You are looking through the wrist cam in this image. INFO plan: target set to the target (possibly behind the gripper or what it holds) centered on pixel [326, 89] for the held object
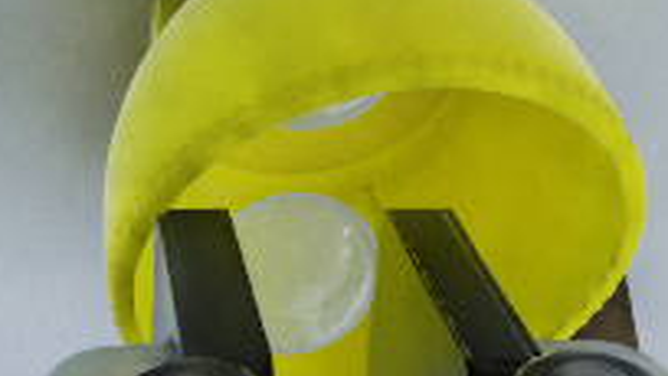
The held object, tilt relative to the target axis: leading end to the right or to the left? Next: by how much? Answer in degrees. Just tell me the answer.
0°

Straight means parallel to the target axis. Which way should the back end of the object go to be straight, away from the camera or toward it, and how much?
Away from the camera, 12 degrees.

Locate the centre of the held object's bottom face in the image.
[286, 261]

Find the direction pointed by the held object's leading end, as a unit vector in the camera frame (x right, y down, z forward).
[-0.02, -0.65, 0.76]

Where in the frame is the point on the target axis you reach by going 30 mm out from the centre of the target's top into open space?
[384, 284]

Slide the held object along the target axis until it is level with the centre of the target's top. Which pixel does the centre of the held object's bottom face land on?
[247, 107]

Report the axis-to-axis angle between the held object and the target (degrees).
12
